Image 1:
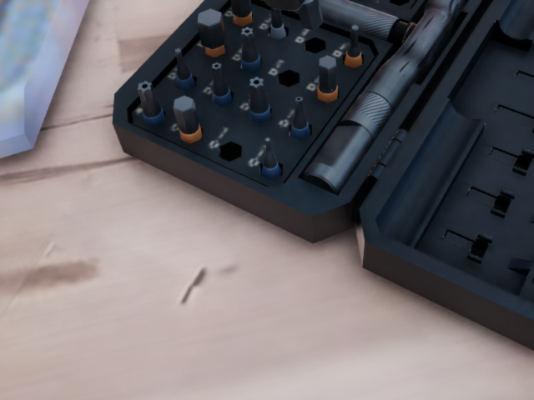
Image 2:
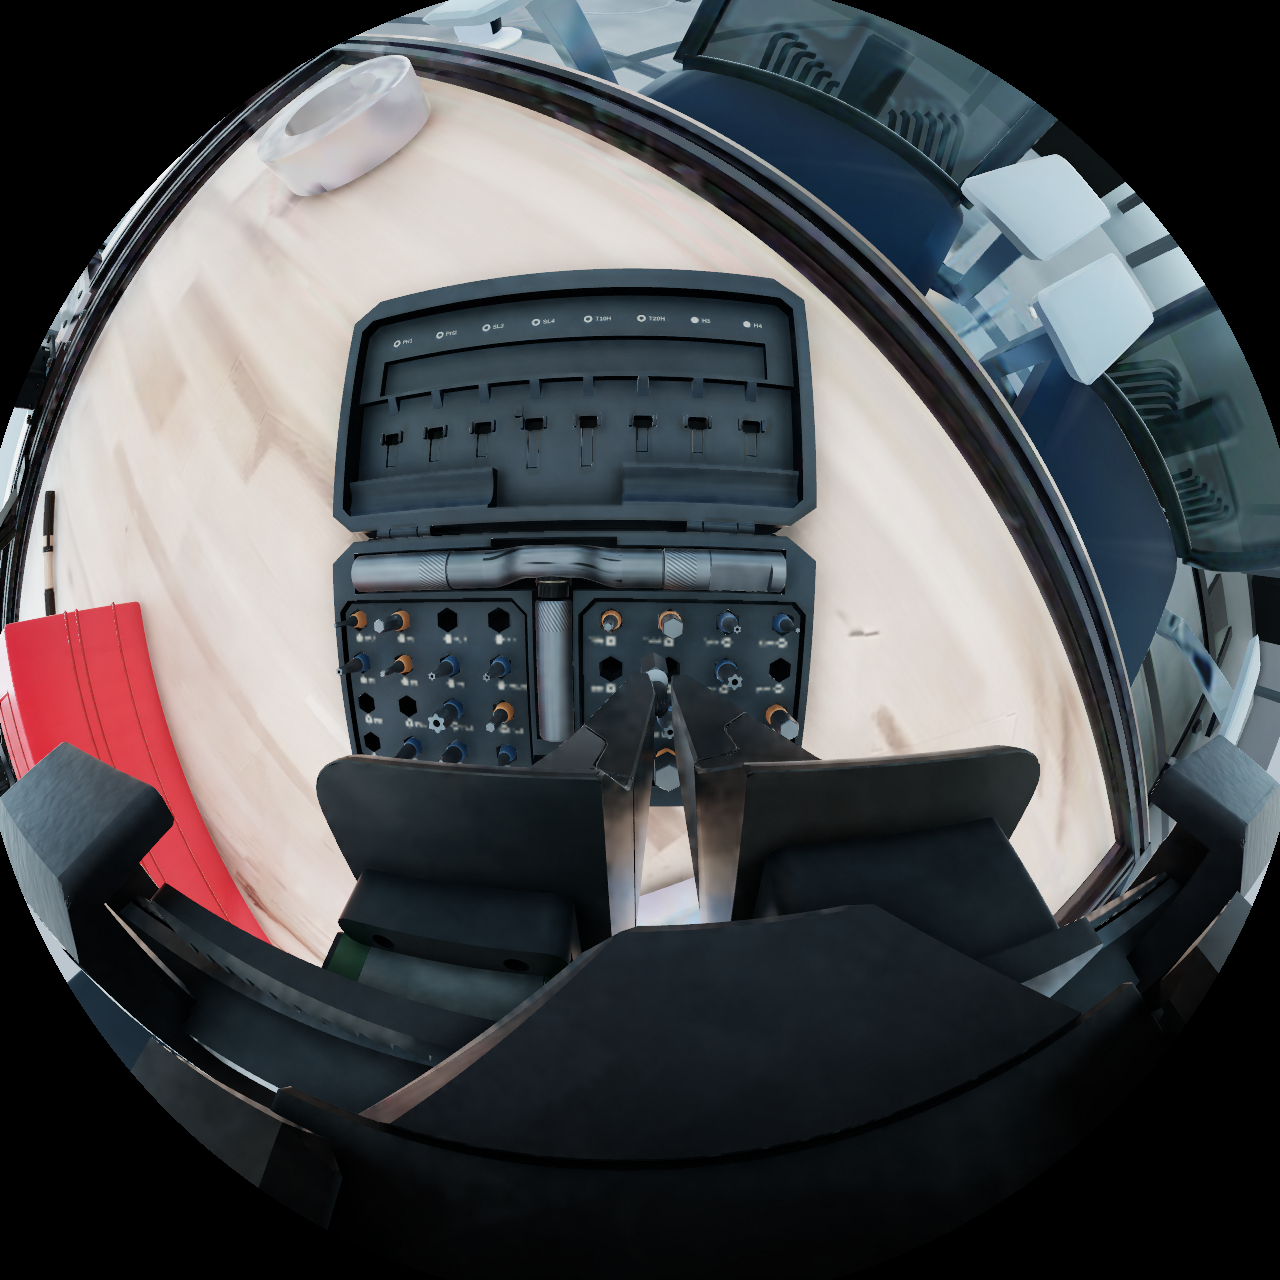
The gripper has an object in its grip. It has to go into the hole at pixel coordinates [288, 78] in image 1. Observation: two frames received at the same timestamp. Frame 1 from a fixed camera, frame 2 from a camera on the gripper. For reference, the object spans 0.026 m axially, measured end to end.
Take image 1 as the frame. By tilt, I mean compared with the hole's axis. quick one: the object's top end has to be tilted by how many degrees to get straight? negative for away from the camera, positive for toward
+4°
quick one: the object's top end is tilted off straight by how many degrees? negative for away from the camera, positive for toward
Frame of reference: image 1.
-4°
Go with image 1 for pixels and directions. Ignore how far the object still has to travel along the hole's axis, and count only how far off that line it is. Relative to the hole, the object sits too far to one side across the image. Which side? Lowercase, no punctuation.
right
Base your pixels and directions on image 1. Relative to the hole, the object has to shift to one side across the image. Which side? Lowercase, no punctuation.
left
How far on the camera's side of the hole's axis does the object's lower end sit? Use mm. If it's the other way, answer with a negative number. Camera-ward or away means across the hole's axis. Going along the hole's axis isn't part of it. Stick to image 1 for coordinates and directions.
-1
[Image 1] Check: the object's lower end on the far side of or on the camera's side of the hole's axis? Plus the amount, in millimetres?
Far side, 1 mm
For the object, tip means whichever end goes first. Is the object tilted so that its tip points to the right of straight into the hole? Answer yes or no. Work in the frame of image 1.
yes
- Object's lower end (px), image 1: (312, 23)
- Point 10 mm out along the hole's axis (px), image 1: (287, 56)
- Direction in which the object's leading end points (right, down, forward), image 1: [0.26, 0.61, 0.75]
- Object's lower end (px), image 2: (652, 664)
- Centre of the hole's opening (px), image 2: (668, 669)
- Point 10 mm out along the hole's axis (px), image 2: (670, 677)
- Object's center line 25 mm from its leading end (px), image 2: (659, 712)
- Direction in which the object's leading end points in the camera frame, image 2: [-0.03, -0.36, 0.93]
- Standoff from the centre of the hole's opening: 22 mm
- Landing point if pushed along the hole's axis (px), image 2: (650, 648)
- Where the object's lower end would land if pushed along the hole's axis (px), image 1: (313, 74)
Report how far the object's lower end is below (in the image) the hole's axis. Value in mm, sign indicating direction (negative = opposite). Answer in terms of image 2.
-7
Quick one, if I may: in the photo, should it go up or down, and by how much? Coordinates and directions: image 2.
Down, 7 mm
